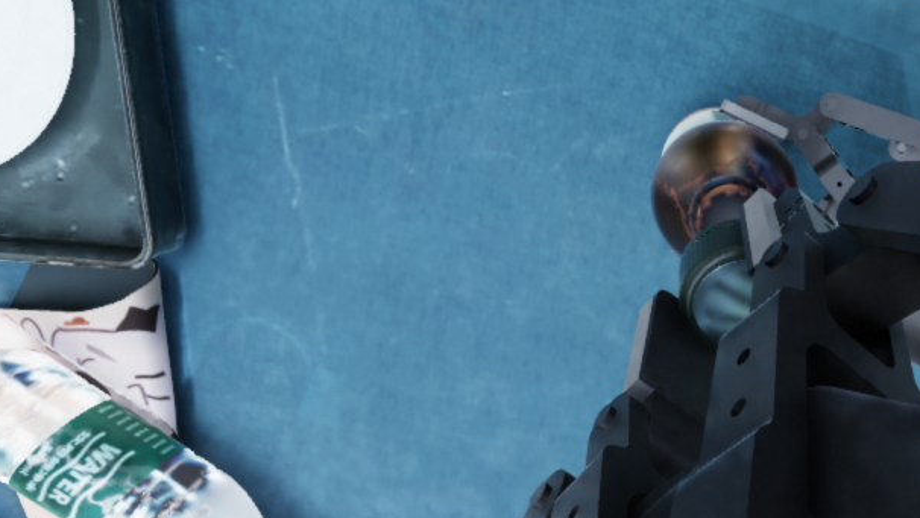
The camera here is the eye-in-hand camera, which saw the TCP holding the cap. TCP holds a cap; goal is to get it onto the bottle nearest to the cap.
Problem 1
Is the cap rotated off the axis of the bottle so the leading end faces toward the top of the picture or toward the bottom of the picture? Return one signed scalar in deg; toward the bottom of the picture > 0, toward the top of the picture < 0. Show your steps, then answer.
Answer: Leading end at (736, 269)
10 mm back along its center line: (740, 291)
If it were straight, that would be at (738, 281)
The difference has a component of 9.7 px toward the bottom of the picture
At about 4.07 px/mm, that's 9.7 / 4.07 = 2.4 mm
Its rear end leans asin(2.4 / 10) = 14° that way, so its leading end points toward the top of the picture
Answer: -14
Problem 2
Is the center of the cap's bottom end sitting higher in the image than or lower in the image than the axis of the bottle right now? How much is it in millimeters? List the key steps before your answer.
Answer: Leading end at (736, 269), bottle at (732, 224)
Gap along the axis ≈ 79.9 mm
Pushed straight on, it lands at (721, 208)
Its miss has a component of 16.7 px toward the top of the picture
Scale that way ≈ 2.69 px/mm
Offset = 16.7 / 2.69 = 6.2 mm
Answer: higher, 6.2 mm
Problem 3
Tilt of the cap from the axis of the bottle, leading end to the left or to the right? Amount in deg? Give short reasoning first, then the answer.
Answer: Leading end at (736, 269)
10 mm back along its center line: (740, 291)
If it were straight, that would be at (738, 281)
The difference has a component of 2.1 px to the right
At about 4.26 px/mm, that's 2.1 / 4.26 = 0.5 mm
Its rear end leans asin(0.5 / 10) = 3° that way, so its leading end points to the left
Answer: left, 3°
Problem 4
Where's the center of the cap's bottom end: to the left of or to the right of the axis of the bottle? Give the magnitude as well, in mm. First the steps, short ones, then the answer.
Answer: Leading end at (736, 269), bottle at (732, 224)
Gap along the axis ≈ 79.9 mm
Pushed straight on, it lands at (721, 208)
Its miss has a component of 10.5 px to the left
Scale that way ≈ 2.74 px/mm
Offset = 10.5 / 2.74 = 3.8 mm
Answer: left, 3.8 mm
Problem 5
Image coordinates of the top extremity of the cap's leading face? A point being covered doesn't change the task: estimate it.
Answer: (738, 217)
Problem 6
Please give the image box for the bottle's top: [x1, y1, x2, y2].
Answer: [698, 190, 766, 257]
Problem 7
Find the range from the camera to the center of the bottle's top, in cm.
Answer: 24.5 cm
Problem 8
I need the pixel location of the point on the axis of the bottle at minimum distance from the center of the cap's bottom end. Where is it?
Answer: (751, 293)
